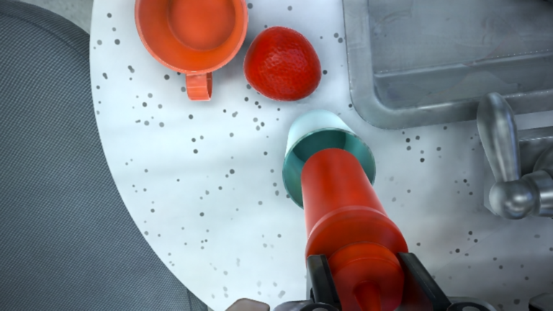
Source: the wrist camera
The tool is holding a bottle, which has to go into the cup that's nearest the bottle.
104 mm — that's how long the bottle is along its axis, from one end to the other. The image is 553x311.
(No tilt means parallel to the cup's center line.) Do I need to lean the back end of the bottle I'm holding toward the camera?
Yes.
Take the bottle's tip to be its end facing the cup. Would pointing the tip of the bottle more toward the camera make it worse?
Yes
